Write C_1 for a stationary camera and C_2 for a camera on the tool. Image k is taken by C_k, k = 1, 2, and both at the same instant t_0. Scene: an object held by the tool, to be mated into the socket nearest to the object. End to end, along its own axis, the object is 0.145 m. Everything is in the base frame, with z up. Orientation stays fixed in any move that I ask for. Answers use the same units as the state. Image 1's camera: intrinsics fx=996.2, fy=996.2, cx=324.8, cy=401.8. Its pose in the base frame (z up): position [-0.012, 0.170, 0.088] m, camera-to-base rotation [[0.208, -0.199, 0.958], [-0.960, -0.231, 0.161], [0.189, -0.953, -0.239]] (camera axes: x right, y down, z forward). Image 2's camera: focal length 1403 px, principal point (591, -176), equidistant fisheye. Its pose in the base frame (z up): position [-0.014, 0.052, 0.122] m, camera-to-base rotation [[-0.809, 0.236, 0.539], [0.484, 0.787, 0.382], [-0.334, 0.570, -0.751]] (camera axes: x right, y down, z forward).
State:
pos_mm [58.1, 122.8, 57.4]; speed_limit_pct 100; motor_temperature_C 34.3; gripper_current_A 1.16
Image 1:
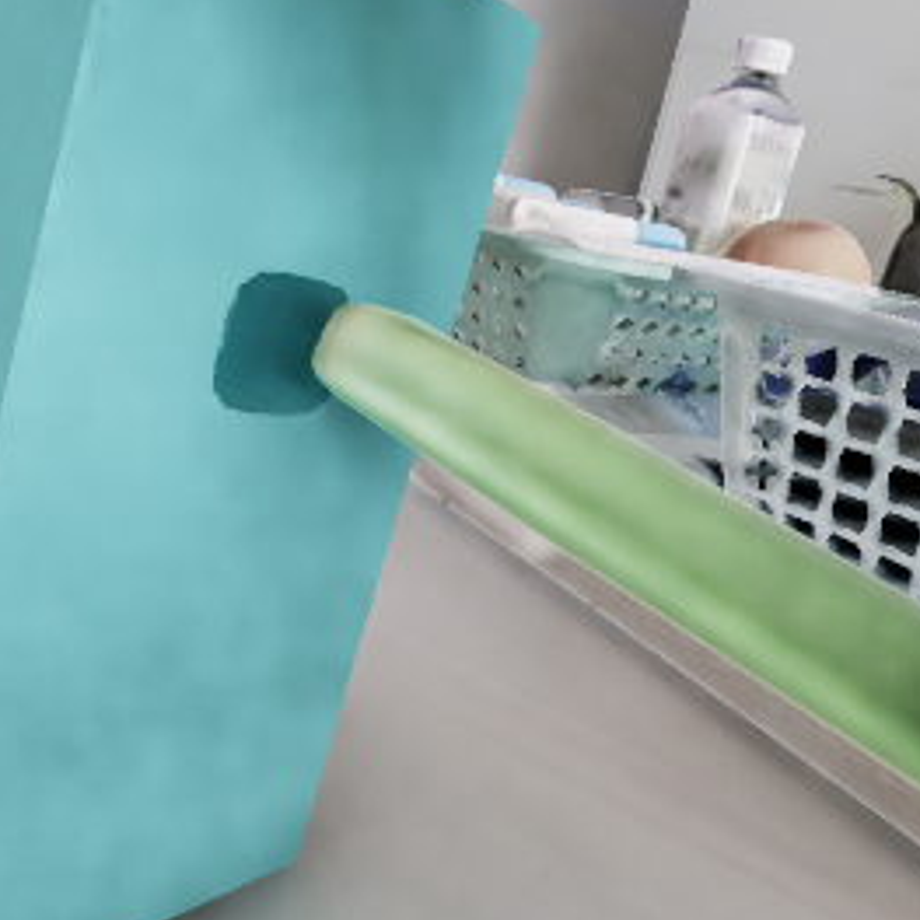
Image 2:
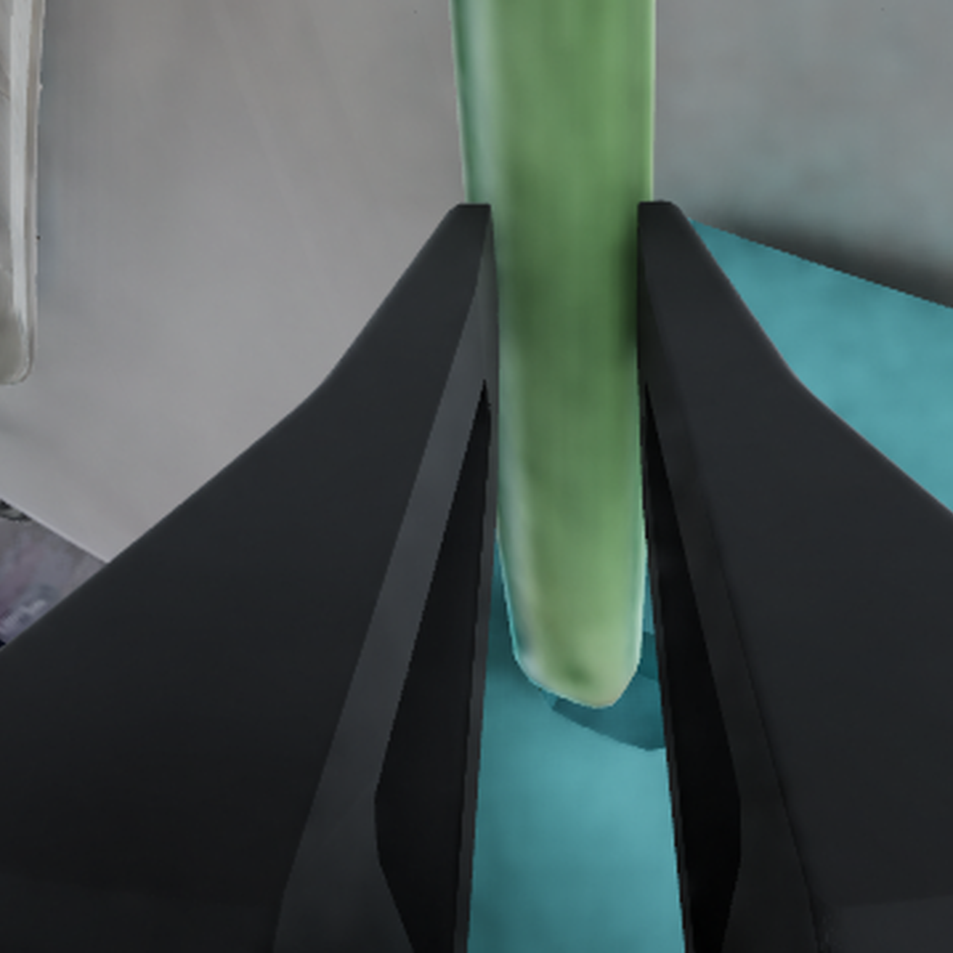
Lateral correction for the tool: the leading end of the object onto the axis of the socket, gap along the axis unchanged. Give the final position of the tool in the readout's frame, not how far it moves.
[53.6, 125.4, 55.6]
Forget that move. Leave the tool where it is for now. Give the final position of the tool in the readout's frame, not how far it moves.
[58.1, 122.8, 57.4]
